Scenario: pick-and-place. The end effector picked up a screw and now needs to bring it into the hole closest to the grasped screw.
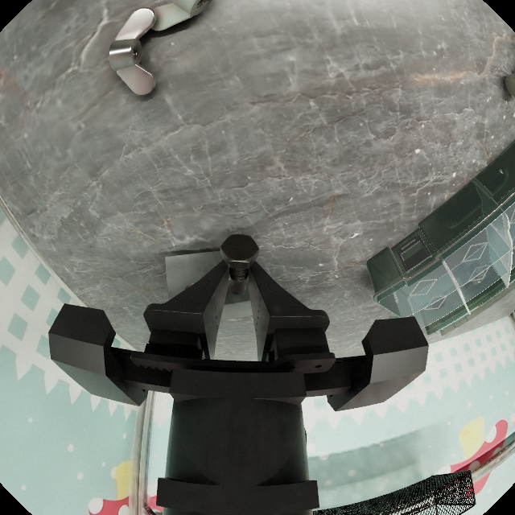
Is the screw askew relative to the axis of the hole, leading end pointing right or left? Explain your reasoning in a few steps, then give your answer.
Leading end at (238, 274)
30 mm back along its center line: (239, 250)
If it were straight, that would be at (244, 246)
The difference has a component of 3.5 px left
At about 1.55 px/mm, that's 3.5 / 1.55 = 2.3 mm
Its rear end leans asin(2.3 / 30) = 4° that way, so its leading end points right
So: Right
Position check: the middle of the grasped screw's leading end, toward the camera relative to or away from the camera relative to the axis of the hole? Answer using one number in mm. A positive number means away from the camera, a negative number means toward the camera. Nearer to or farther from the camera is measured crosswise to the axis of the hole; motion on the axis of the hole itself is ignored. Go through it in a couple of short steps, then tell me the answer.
Leading end at (238, 274), hole at (236, 285)
Gap along the axis ≈ 15.3 mm
Pushed straight in, it lands at (236, 286)
Its miss has a component of 0.7 px toward the camera
Scale that way ≈ 1.02 px/mm
Offset = 0.7 / 1.02 = 0.7 mm
So: -0.7
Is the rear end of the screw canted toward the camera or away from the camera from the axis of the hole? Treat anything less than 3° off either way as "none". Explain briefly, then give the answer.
If it were straight, the screw would be seen about 39° from end-on
It's seen about 31° from end-on
Its rear end leans 39 - 31 = 8° toward the camera, so its leading end points away from the camera
So: Toward
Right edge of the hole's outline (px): (245, 287)
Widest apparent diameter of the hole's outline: 20 px
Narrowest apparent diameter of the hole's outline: 16 px
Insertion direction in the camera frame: [-0.17, 0.67, 0.72]
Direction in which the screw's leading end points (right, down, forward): [-0.08, 0.58, 0.81]
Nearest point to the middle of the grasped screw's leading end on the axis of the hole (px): (238, 274)
